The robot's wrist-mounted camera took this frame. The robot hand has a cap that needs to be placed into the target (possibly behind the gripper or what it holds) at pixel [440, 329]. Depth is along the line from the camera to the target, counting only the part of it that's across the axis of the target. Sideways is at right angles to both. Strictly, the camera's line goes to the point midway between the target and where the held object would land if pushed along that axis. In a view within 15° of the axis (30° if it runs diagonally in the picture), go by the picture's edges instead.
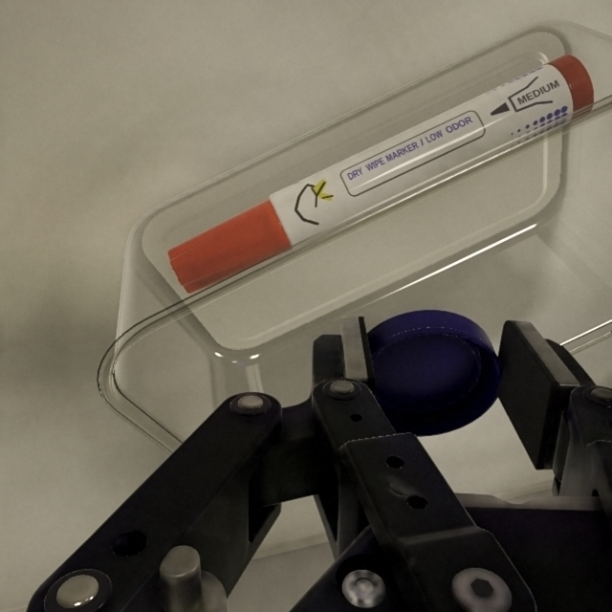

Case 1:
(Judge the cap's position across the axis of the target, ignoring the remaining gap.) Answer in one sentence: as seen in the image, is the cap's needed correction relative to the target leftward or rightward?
Its needed correction is rightward.
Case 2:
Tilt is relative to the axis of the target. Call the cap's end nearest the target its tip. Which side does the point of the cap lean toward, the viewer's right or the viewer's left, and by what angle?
The viewer's right, 11.4°
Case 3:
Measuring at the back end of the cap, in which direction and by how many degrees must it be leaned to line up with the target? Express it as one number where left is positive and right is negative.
-11.4°
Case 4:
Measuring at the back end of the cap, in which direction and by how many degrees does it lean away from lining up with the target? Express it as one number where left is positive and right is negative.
+11.4°
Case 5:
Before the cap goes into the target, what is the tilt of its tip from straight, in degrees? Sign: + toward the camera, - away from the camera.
-17.4°
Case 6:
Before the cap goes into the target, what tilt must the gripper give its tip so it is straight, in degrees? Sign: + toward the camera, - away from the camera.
+17.4°
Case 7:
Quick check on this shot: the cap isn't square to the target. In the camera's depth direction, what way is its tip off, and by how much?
Away from the camera, 17.4°
